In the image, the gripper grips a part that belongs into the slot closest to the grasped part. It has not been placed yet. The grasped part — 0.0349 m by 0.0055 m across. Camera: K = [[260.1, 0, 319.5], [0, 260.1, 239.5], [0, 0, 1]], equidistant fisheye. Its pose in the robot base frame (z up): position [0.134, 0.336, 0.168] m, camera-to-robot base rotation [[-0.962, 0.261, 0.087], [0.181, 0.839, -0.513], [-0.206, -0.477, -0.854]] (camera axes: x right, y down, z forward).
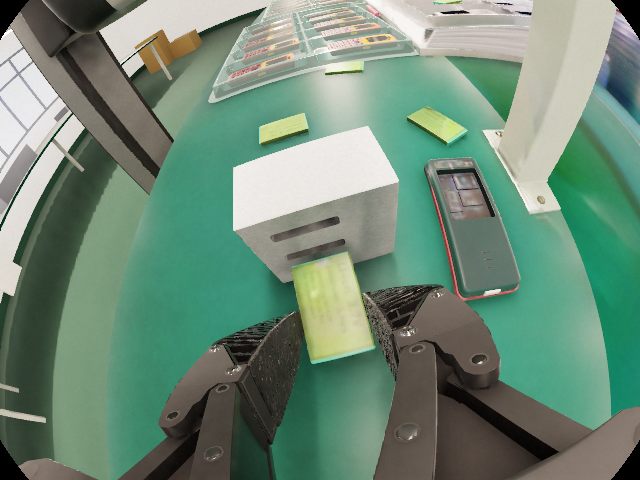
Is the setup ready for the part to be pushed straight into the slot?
No. Swing the part's rear end 5° towards the camera, pivoting on its leading end. Shift the part 1.7 mm left. Then slide it straight in.
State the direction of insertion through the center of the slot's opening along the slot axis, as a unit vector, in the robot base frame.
[0.02, -1.00, 0.00]
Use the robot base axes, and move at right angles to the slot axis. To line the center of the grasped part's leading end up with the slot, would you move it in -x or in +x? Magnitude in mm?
1.7 mm +x
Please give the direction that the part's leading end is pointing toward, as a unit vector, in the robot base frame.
[0.02, -1.00, 0.09]
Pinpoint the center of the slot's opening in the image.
(314, 250)
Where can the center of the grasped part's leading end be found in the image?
(320, 260)
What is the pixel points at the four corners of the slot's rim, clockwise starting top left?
(283, 255), (344, 238), (345, 244), (287, 260)
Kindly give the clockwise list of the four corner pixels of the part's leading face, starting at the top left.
(290, 266), (349, 249), (349, 253), (292, 269)
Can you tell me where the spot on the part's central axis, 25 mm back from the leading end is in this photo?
(330, 301)
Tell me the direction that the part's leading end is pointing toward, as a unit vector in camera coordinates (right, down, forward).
[-0.22, -0.88, 0.43]
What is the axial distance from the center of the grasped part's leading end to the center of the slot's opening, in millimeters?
7.3
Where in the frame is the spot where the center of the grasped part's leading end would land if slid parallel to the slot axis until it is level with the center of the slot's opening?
(317, 249)
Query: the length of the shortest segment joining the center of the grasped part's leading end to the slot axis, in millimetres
1.7
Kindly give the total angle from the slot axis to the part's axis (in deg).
5
